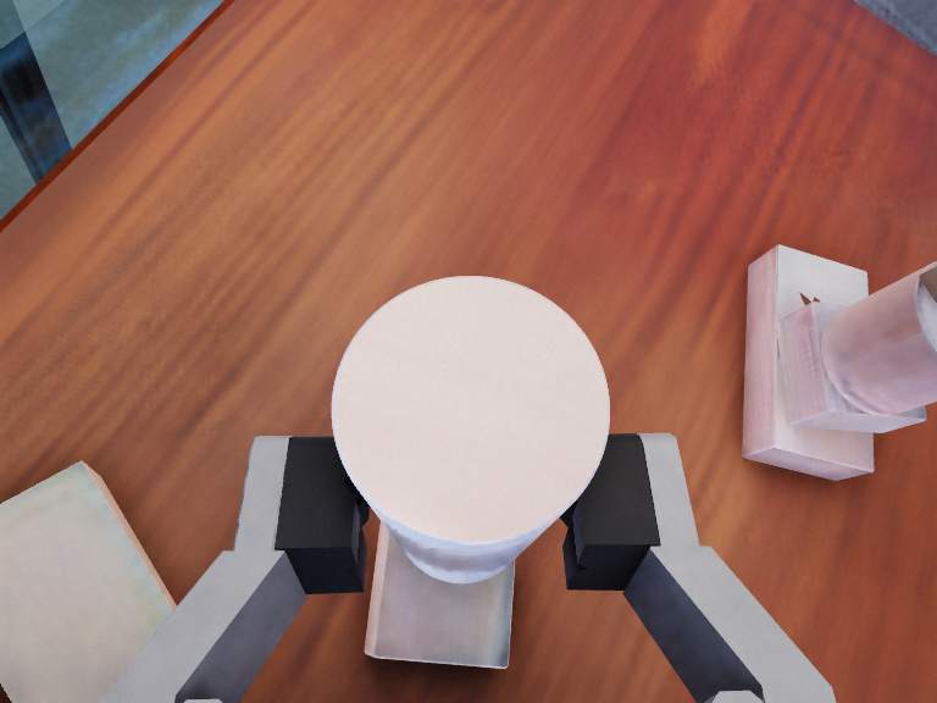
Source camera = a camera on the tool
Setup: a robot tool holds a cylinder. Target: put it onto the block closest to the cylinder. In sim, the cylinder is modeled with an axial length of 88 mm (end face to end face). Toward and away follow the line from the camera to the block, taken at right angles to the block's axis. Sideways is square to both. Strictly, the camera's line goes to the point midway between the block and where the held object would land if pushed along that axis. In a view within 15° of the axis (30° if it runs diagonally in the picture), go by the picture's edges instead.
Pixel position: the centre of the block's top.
(455, 516)

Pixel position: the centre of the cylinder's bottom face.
(462, 512)

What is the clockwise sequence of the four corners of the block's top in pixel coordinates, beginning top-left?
(406, 375), (527, 395), (509, 670), (371, 658)

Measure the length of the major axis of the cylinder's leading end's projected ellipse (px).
139

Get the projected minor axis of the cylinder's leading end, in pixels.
136

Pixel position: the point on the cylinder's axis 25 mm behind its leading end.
(463, 494)

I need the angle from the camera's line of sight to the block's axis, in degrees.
16

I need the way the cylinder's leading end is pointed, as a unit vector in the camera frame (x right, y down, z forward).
[-0.02, 0.34, 0.94]

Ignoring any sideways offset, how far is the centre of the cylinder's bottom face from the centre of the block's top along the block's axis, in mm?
3.7 mm

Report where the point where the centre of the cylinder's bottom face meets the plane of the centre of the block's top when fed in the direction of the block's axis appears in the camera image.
(457, 514)

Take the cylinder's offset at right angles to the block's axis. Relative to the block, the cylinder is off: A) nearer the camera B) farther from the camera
B

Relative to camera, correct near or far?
Near

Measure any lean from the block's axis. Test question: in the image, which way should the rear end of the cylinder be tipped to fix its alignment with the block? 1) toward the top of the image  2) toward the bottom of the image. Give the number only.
2

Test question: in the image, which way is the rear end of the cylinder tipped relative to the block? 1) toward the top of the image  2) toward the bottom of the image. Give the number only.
1

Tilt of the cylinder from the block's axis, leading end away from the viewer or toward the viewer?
Away

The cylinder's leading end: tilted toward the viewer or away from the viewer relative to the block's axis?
Away

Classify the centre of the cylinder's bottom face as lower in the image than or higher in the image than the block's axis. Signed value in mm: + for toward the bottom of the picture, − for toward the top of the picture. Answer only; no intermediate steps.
-0.2

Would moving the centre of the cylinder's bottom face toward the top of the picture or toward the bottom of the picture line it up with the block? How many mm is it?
0.2 mm down
